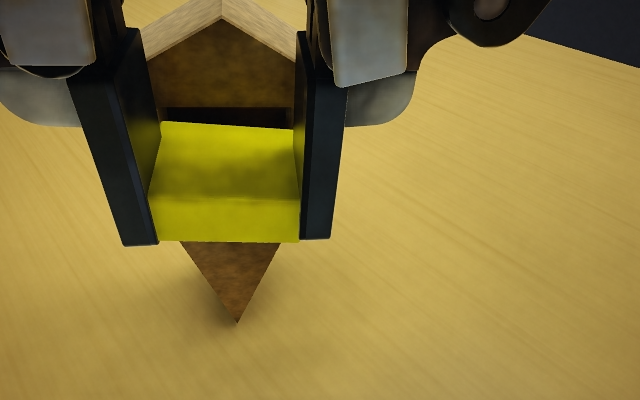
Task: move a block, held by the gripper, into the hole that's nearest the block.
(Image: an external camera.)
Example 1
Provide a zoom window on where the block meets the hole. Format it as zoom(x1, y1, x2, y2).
zoom(90, 20, 360, 290)
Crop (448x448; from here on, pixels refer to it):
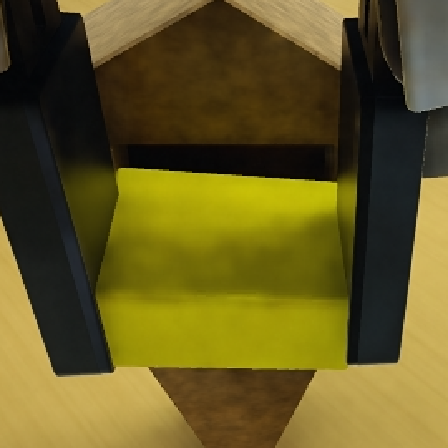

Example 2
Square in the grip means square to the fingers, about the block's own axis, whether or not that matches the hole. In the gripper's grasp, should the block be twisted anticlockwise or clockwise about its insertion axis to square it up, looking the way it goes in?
Anticlockwise

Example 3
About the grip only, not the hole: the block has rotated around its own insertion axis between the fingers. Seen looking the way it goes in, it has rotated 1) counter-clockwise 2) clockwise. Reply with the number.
2

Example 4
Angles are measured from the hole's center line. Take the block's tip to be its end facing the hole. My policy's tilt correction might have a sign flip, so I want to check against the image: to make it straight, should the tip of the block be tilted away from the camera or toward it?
The tip should be tilted away from the camera.

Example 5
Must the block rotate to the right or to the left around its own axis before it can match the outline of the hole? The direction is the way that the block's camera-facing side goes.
Left

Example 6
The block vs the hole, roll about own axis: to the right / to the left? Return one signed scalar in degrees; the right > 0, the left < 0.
4

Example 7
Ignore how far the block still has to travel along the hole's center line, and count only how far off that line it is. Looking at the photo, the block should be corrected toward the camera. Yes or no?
Yes

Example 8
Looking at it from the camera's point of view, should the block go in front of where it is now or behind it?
front
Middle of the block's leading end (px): x=232, y=208
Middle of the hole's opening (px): x=228, y=186
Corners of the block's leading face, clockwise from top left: x=116, y=164, x=344, y=180, x=334, y=247, x=122, y=236
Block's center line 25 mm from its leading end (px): x=227, y=323
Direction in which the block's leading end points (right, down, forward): [-0.13, -0.66, 0.74]
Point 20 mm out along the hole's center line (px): x=228, y=259
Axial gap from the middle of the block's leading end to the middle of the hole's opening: 5.4 mm
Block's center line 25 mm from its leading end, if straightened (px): x=234, y=311
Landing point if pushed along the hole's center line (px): x=232, y=191
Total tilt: 5°
